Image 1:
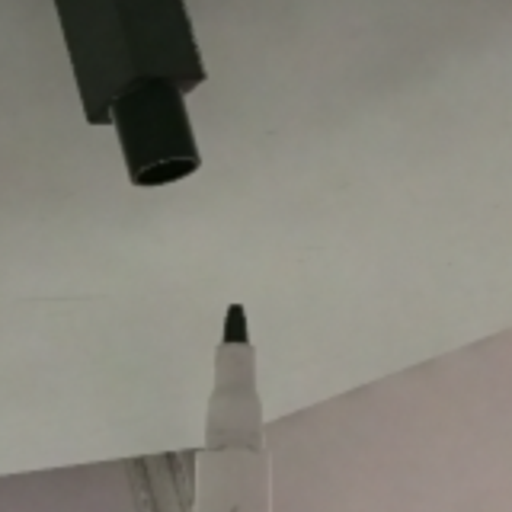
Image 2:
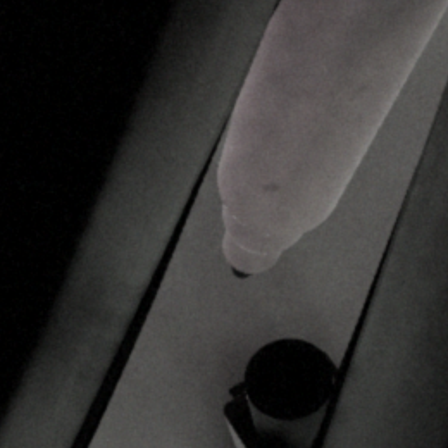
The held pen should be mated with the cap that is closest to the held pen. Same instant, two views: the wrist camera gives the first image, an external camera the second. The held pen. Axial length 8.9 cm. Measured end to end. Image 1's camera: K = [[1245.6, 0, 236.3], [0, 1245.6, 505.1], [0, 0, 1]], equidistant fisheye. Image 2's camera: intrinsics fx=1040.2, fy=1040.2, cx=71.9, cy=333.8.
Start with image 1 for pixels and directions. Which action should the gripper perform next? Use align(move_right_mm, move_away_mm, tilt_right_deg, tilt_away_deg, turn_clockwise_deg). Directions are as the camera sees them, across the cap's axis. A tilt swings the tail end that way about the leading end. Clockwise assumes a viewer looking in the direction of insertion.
align(-3.7, -2.3, 16, 1, 0)
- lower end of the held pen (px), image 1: x=235, y=304
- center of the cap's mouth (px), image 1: x=166, y=172
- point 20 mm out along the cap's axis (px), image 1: x=209, y=324
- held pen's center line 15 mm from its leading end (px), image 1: x=234, y=426
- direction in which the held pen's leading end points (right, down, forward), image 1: [0.01, -1.00, 0.08]
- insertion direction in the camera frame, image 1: [-0.27, -0.96, 0.07]
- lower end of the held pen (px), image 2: x=241, y=270
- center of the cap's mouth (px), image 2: x=288, y=378
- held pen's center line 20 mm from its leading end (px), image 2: x=282, y=169
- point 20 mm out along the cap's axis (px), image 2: x=270, y=292
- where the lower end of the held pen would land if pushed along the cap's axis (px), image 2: x=261, y=349
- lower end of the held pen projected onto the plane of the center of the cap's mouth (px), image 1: x=196, y=169
